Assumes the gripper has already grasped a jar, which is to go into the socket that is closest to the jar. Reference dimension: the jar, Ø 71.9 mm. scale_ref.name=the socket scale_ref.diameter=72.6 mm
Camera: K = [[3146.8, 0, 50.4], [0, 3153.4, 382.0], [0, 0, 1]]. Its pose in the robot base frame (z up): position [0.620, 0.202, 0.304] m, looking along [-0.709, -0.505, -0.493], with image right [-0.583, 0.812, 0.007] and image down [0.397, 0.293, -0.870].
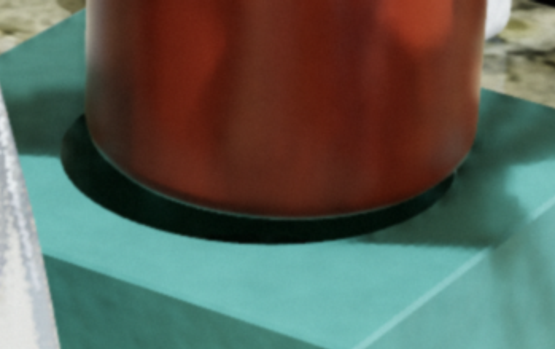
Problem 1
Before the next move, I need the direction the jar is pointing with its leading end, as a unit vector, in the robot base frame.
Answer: [-0.02, -0.01, -1.00]

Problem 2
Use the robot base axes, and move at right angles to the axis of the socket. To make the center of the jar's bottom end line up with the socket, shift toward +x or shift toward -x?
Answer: +x

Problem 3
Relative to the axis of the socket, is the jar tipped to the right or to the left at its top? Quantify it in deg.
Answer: 0°

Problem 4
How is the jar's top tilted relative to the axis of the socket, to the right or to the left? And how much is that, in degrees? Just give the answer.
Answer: 0°

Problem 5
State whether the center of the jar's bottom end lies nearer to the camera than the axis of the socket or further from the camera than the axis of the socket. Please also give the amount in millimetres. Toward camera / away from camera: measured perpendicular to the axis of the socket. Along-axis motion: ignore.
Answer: further, 4.8 mm

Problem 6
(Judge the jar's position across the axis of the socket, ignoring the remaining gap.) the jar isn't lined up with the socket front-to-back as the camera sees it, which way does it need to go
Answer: forward, toward the camera

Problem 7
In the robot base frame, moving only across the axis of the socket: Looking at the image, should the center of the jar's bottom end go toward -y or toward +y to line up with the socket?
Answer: -y

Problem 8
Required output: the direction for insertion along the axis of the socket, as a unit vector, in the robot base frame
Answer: [0.00, 0.00, -1.00]

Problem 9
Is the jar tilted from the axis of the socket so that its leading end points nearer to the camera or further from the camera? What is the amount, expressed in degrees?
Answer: further, 2°

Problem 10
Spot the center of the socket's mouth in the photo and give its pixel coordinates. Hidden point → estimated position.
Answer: (257, 154)

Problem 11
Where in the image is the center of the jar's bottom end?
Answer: (279, 137)

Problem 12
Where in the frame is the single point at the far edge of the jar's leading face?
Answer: (282, 57)

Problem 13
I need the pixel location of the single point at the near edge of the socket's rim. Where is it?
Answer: (253, 244)

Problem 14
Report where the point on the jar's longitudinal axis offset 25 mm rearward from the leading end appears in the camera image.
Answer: (285, 12)

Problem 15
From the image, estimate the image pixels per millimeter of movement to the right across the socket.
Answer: 5.5

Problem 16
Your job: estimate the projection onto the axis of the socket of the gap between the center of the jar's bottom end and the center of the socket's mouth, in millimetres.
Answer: 1.5 mm

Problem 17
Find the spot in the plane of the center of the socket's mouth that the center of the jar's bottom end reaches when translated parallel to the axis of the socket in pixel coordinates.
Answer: (278, 144)
